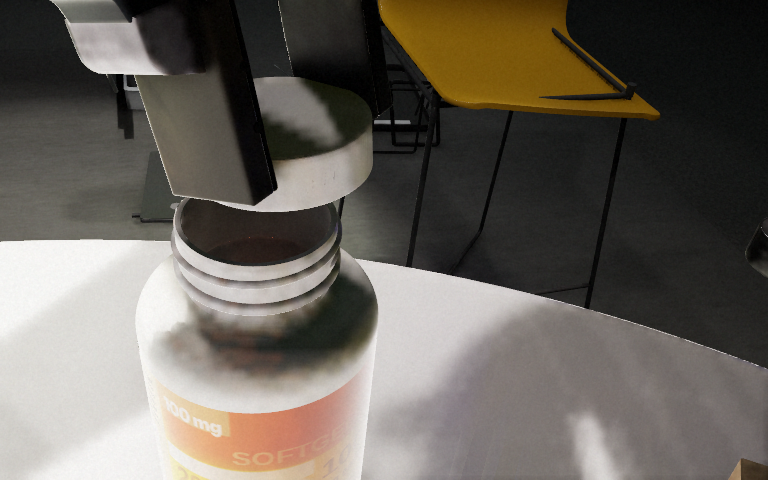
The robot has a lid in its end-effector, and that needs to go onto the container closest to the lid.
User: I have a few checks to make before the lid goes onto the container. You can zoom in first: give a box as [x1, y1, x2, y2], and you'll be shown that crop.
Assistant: [40, 0, 430, 390]
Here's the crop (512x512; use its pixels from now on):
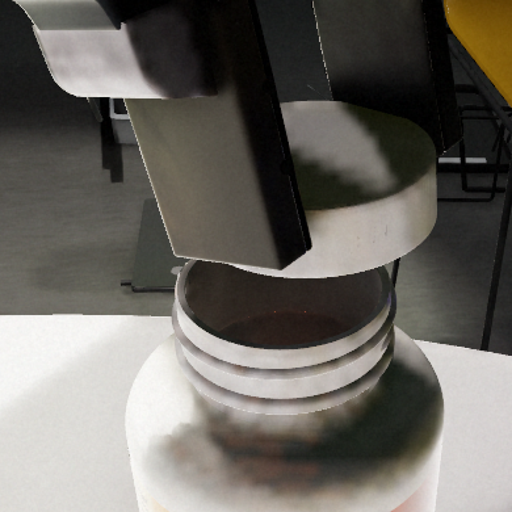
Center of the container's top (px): (283, 282)
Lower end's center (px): (315, 212)
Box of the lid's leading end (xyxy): [190, 157, 437, 279]
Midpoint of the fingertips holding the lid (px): (331, 199)
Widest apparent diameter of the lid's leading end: 247 px
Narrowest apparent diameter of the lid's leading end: 121 px
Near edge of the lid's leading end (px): (318, 278)
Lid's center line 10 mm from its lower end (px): (311, 156)
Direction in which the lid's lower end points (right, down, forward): [-0.02, 0.82, 0.58]
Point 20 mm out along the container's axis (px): (280, 175)
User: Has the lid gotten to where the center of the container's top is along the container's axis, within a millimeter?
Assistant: No
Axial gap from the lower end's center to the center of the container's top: 9.3 mm
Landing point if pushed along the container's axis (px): (315, 259)
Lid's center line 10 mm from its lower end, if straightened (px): (314, 158)
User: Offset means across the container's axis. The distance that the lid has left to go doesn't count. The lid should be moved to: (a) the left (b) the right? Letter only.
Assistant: a
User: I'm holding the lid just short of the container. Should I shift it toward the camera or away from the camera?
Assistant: I should shift it toward the camera.
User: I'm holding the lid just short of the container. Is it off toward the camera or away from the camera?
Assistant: It's off away from the camera.
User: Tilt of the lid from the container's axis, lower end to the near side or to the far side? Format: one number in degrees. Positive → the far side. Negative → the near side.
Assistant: -3
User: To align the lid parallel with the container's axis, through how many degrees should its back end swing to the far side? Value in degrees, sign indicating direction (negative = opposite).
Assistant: -3
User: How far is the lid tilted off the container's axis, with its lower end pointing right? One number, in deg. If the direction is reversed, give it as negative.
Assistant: 3
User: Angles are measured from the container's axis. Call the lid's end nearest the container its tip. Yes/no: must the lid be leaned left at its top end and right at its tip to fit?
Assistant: no
